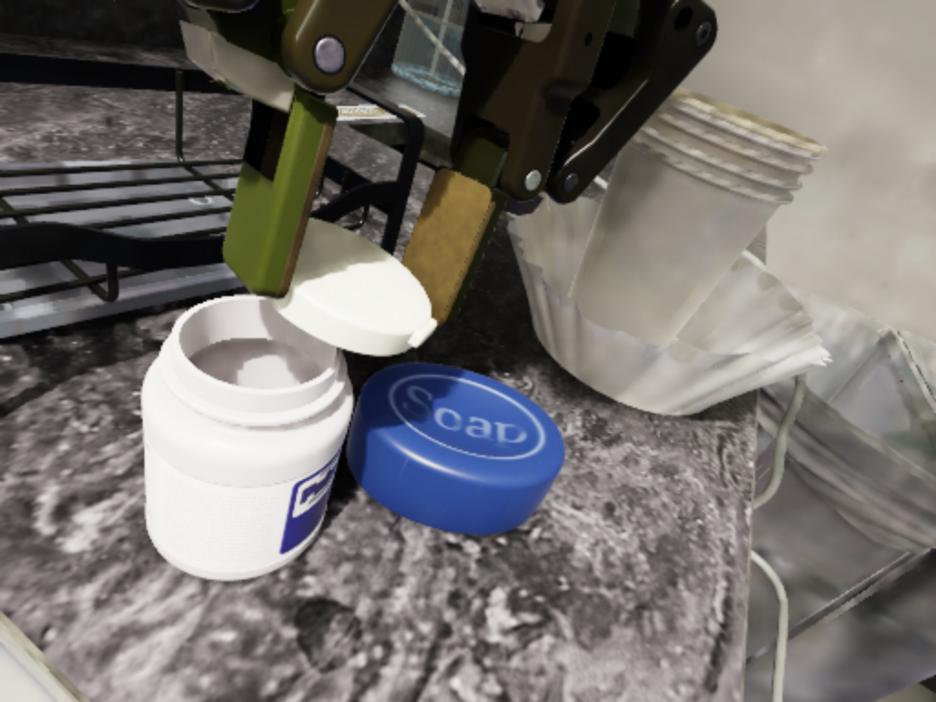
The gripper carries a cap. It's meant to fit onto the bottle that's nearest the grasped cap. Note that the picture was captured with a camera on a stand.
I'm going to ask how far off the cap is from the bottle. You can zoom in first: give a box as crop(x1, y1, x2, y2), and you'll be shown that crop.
crop(40, 50, 560, 570)
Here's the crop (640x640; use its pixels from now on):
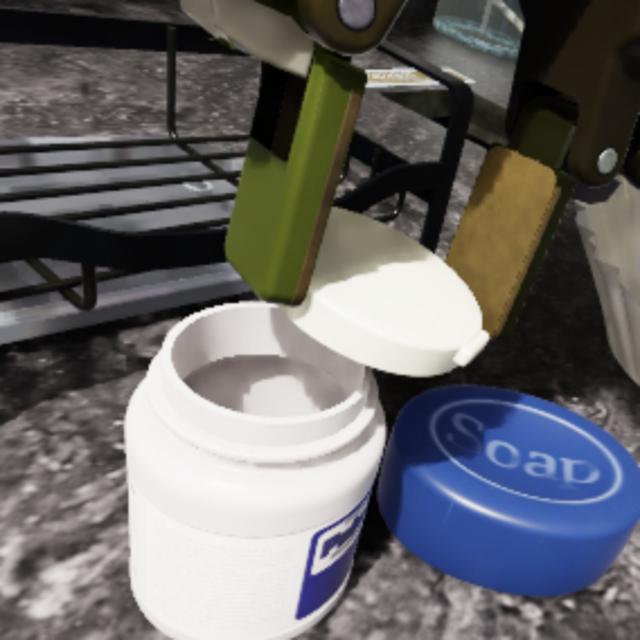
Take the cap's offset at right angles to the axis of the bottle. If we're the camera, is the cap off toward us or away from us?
away from us
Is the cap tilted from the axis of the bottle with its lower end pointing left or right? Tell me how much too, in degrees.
14.5° left
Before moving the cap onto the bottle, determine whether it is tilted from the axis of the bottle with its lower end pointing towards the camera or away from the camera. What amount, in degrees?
1.2° towards
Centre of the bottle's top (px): [273, 356]
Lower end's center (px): [368, 301]
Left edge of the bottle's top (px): [163, 339]
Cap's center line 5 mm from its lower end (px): [379, 281]
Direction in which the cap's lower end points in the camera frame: [-0.53, 0.73, 0.44]
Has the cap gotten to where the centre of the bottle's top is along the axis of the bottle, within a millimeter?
No
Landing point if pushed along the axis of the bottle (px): [358, 347]
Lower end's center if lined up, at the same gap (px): [279, 306]
